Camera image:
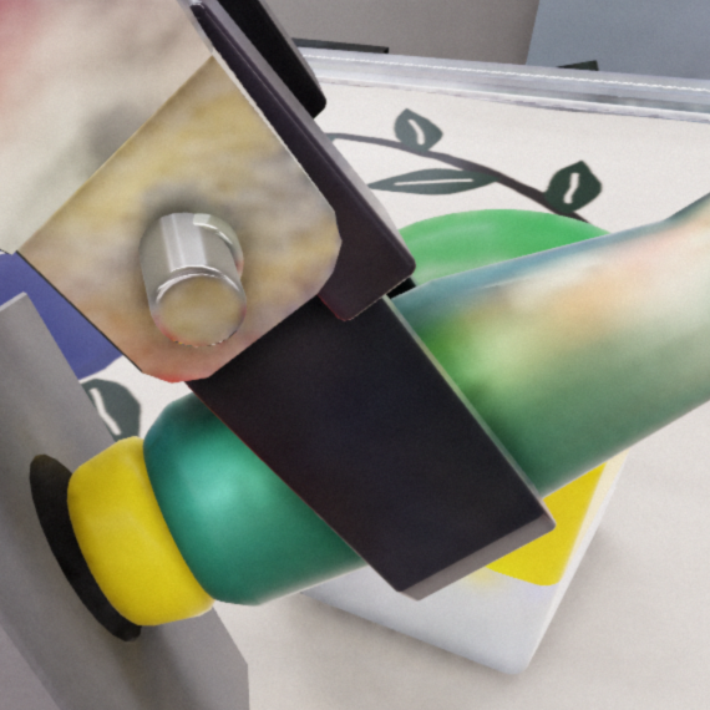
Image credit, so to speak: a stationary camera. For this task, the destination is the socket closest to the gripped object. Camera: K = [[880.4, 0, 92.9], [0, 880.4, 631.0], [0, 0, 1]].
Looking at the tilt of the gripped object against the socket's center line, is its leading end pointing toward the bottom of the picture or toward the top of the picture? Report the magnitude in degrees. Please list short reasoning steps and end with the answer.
Leading end at [102, 552]
50 mm back along its center line: [471, 384]
If it were straight, that would be at [464, 364]
The difference has a component of 20.7 px toward the bottom of the picture
At about 8.5 px/mm, that's 20.7 / 8.5 = 2.4 mm
Its tail end leans asin(2.4 / 50) = 3° that way, so its leading end points toward the top of the picture
Final answer: 3 deg up

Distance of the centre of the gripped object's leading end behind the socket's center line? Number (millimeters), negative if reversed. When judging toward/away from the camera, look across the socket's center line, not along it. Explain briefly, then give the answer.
Leading end at [102, 552], socket at [89, 547]
Gap along the axis ≈ 1.0 mm
Pushed straight in, it lands at [96, 556]
Its miss has a component of 2.3 px away from the viewer
Scale that way ≈ 2.25 px/mm
Offset = 2.3 / 2.25 = 1.0 mm
Final answer: 1.0

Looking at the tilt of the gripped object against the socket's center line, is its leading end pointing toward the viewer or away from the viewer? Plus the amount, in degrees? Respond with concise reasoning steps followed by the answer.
If it were straight, the gripped object would be seen about 73° from end-on
It's seen about 74° from end-on
Its tail end leans 74 - 73 = 1° away from the viewer, so its leading end points toward the viewer
Final answer: 1 deg toward
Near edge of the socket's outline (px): [56, 563]
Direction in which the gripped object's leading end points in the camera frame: [-0.87, 0.37, 0.32]
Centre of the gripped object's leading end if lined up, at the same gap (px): [95, 544]
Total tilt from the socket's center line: 3 deg
